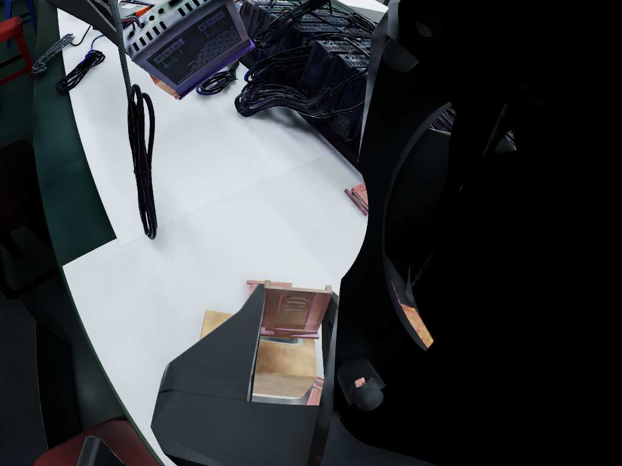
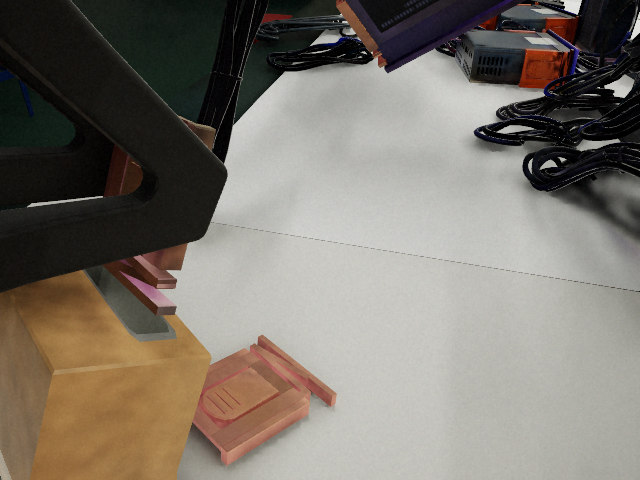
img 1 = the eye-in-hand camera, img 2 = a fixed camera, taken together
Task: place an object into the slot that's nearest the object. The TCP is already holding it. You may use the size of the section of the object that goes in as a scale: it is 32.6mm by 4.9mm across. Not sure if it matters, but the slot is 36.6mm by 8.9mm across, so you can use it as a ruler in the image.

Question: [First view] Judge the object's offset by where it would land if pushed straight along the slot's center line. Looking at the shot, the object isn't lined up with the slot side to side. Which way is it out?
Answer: Right
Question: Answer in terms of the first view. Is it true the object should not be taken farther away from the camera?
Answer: No
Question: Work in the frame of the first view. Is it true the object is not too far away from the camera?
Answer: Yes
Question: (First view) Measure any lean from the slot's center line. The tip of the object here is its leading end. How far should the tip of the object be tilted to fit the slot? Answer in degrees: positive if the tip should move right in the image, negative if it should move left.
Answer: -5°
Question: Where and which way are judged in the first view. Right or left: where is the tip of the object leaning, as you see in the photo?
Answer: right
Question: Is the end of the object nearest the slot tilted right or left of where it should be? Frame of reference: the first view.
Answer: right
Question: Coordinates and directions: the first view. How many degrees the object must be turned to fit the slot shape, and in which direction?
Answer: 2° clockwise
